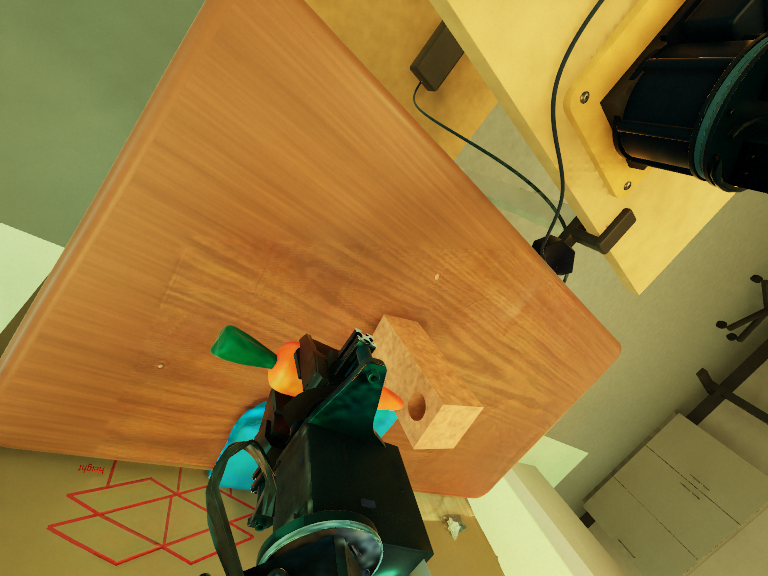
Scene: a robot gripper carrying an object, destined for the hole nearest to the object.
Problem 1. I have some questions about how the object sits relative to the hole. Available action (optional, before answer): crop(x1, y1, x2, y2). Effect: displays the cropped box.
crop(340, 350, 440, 450)
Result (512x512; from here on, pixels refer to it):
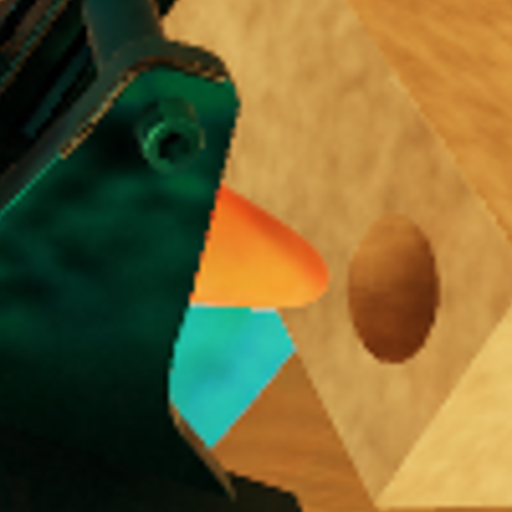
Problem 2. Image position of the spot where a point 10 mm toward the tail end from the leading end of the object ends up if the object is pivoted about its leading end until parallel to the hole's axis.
(261, 278)
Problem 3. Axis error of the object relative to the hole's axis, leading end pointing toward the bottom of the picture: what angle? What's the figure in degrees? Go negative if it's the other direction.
11.5
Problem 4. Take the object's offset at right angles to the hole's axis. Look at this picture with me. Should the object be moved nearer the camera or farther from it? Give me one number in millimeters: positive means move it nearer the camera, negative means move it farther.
+2 mm
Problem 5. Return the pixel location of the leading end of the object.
(322, 282)
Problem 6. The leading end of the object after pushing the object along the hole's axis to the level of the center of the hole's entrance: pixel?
(380, 286)
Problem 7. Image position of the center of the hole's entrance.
(392, 287)
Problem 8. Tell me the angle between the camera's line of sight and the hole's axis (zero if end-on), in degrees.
49.5
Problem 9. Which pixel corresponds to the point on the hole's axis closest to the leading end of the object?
(334, 284)
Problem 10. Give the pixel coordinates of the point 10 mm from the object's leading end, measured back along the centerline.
(266, 262)
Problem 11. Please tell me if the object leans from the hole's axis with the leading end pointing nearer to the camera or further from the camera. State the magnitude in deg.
3.2° further
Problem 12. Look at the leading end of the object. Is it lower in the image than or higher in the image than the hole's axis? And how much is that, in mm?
0 mm
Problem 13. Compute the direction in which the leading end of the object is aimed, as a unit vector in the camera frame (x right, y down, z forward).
[0.75, 0.42, 0.50]
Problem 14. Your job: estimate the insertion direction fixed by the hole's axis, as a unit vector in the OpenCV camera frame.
[0.81, 0.23, 0.53]
